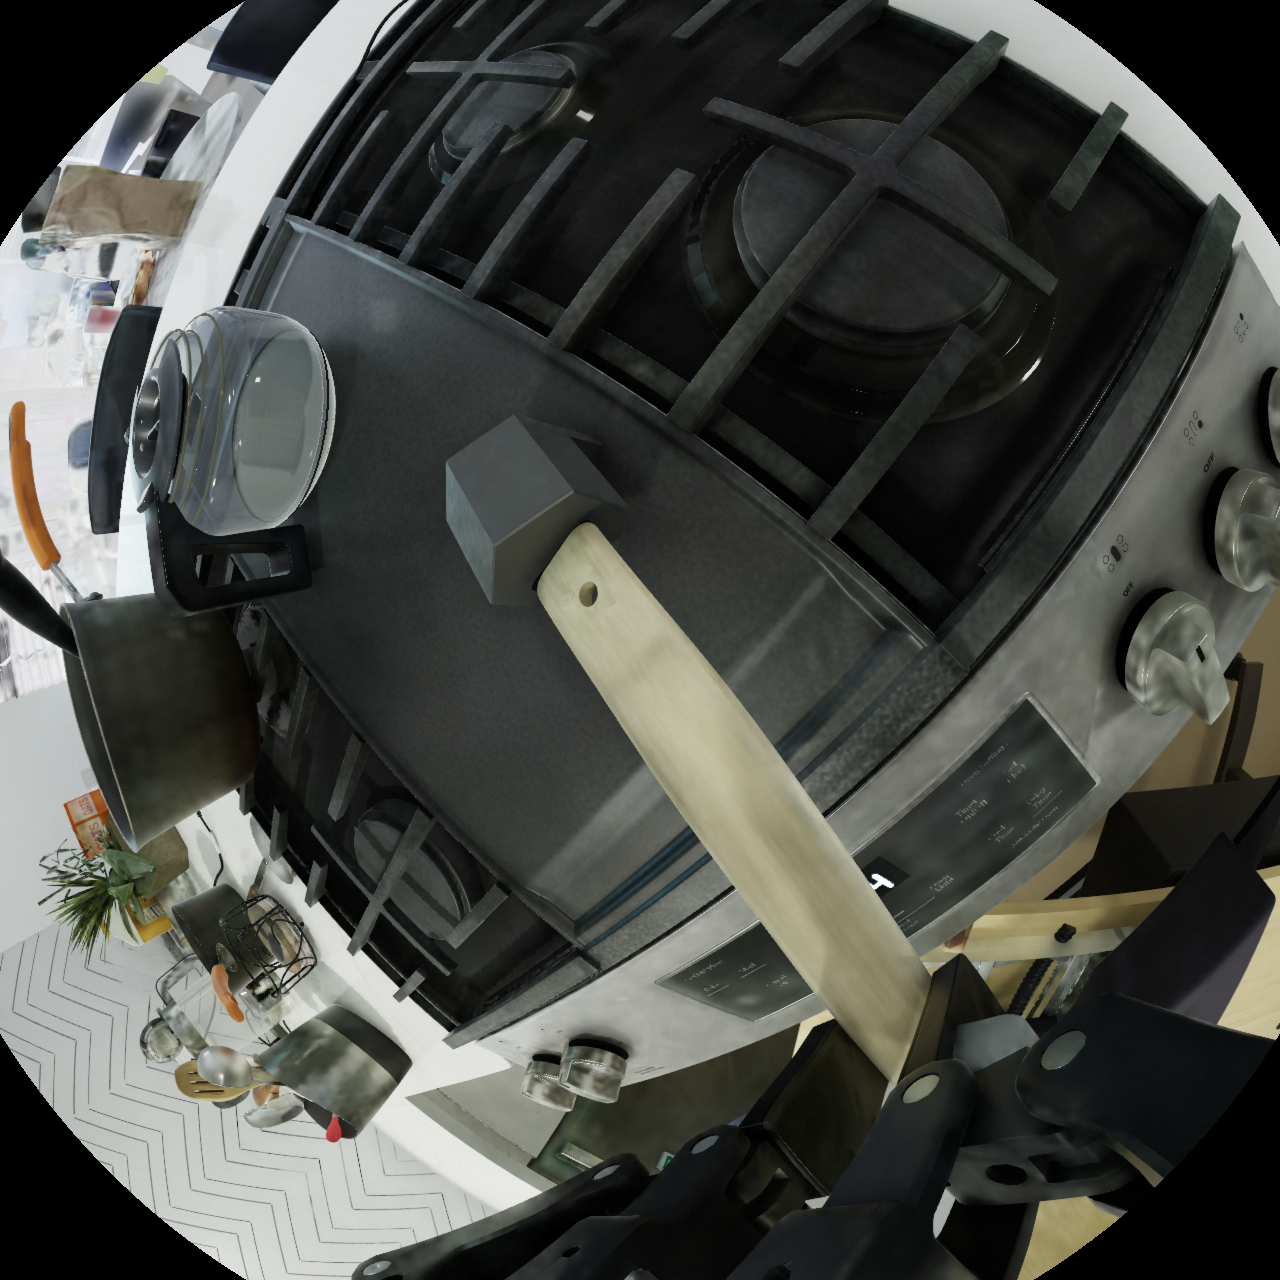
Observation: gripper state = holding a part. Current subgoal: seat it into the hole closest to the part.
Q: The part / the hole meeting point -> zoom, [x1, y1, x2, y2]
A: [350, 420, 840, 910]
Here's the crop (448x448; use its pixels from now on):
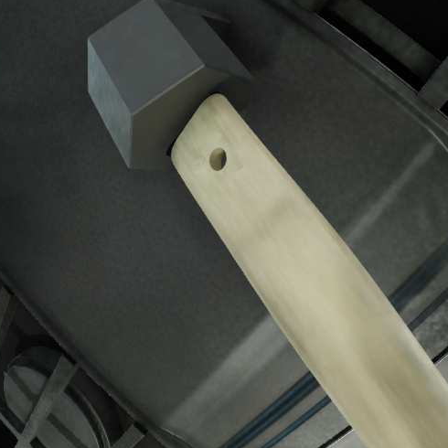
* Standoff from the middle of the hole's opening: 3.1 mm
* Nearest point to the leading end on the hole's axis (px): [197, 131]
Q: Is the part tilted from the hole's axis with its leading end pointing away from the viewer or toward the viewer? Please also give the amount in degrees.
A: 7 degrees away
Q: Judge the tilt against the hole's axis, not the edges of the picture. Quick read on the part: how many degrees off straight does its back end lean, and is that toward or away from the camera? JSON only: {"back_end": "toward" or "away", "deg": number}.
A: {"back_end": "toward", "deg": 7}
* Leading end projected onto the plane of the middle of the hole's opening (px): [188, 117]
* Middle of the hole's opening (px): [192, 125]
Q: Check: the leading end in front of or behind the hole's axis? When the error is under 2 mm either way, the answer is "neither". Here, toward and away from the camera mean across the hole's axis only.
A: In front
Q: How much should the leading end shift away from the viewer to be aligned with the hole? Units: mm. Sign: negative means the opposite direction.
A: 4.4
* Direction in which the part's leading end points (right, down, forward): [-0.52, -0.71, 0.48]
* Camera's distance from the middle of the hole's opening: 14.6 cm
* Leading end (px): [193, 124]
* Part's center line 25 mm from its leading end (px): [234, 182]
